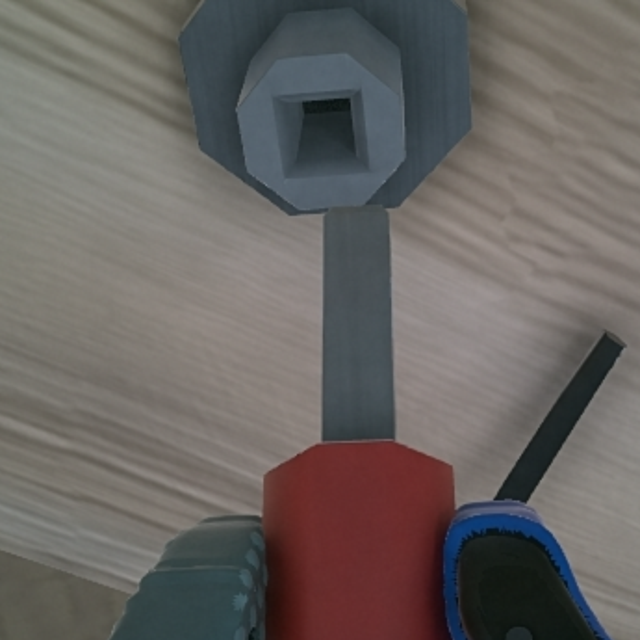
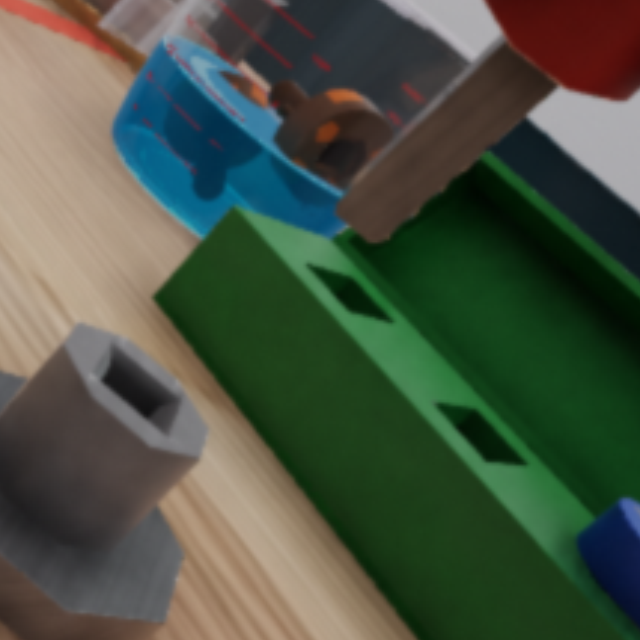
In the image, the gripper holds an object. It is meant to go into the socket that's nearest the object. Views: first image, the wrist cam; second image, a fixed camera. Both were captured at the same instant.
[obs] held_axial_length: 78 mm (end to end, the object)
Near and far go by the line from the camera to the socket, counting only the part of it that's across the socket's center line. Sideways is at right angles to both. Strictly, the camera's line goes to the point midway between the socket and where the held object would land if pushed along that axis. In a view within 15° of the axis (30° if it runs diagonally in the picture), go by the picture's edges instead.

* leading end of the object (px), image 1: (357, 220)
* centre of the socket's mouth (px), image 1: (321, 135)
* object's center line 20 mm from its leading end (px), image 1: (359, 363)
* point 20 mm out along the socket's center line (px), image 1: (313, 196)
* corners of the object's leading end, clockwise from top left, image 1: (324, 202), (386, 199), (389, 237), (330, 240)
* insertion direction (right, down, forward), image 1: [0.01, -0.60, 0.80]
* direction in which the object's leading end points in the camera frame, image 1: [-0.02, -0.87, 0.50]
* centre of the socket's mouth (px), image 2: (138, 387)
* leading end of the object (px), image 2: (358, 218)
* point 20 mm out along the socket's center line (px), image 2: (231, 284)
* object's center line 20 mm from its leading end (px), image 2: (464, 120)
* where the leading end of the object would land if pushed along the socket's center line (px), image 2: (180, 407)
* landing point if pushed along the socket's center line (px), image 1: (364, 102)
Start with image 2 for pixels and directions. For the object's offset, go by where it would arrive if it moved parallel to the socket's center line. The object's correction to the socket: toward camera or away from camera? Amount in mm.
Toward camera, 5 mm.
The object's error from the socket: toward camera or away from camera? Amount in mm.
Away from camera, 5 mm.
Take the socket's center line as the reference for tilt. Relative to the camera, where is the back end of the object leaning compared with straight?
Toward the camera
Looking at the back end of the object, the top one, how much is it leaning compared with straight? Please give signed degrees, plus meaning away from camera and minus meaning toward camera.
-23.3°
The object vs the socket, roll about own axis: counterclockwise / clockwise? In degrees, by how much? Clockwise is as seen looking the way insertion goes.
clockwise, 1.9°
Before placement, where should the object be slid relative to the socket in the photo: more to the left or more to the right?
It should be slid more to the left.
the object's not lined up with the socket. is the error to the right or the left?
to the right
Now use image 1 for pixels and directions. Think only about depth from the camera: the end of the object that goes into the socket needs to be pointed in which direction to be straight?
Away from the camera
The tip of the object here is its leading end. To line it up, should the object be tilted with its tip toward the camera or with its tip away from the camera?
Tilt it 23.1° with its tip away from the camera.
